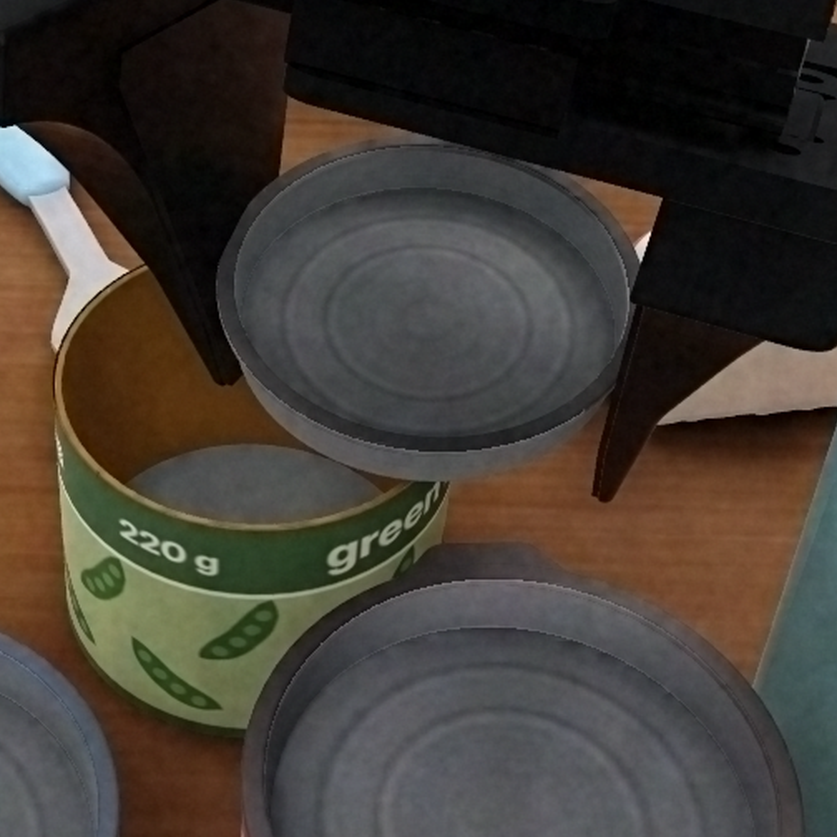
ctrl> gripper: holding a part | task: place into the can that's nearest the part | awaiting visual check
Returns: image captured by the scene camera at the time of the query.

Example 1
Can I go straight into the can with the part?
No. Tilt the part's upper end 5° further from the camera, pivoting on its lower end. Move the part 25.2 mm to the left and 5.6 mm nearer to the camera. Then push it straight in.
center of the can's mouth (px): (257, 374)
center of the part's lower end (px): (426, 328)
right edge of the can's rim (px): (455, 387)
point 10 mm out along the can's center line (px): (259, 327)
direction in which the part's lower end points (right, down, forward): [0.01, 0.66, 0.75]
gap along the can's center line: 6.7 mm
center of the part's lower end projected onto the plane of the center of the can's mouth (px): (422, 360)
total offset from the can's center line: 25.8 mm
